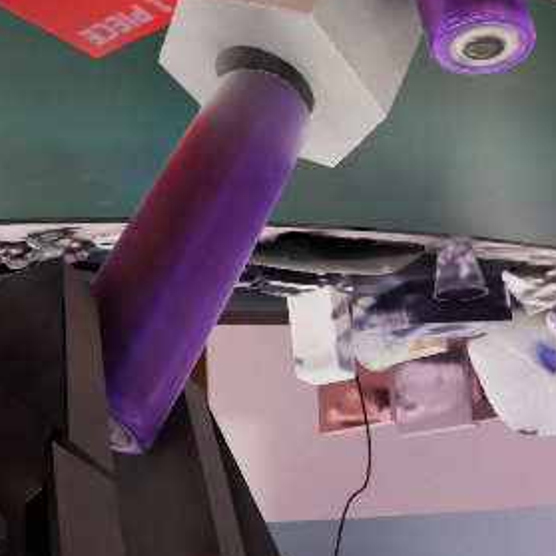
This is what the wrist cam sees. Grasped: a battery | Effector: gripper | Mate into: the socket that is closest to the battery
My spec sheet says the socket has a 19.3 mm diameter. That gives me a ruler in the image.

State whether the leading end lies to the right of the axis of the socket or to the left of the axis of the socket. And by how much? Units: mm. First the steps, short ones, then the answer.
Leading end at (263, 107), socket at (264, 85)
Gap along the axis ≈ 5.7 mm
Pushed straight in, it lands at (275, 85)
Its miss has a component of 10.2 px right
Scale that way ≈ 5.72 px/mm
Offset = 10.2 / 5.72 = 1.8 mm
=> right, 1.8 mm

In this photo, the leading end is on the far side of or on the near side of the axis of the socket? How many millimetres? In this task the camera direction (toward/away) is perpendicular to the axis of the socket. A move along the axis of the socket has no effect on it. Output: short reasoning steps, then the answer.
Leading end at (263, 107), socket at (264, 85)
Gap along the axis ≈ 5.7 mm
Pushed straight in, it lands at (275, 85)
Its miss has a component of 5.8 px to the near side
Scale that way ≈ 3.15 px/mm
Offset = 5.8 / 3.15 = 1.8 mm
=> near side, 1.8 mm

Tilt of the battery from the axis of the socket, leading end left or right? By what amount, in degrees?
left, 1°

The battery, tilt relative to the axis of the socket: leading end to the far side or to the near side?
far side

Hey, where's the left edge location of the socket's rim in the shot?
(215, 57)

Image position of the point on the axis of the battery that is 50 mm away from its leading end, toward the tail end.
(137, 332)

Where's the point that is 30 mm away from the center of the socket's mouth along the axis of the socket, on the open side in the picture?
(189, 213)

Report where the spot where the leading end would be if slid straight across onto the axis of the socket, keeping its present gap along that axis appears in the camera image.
(251, 107)
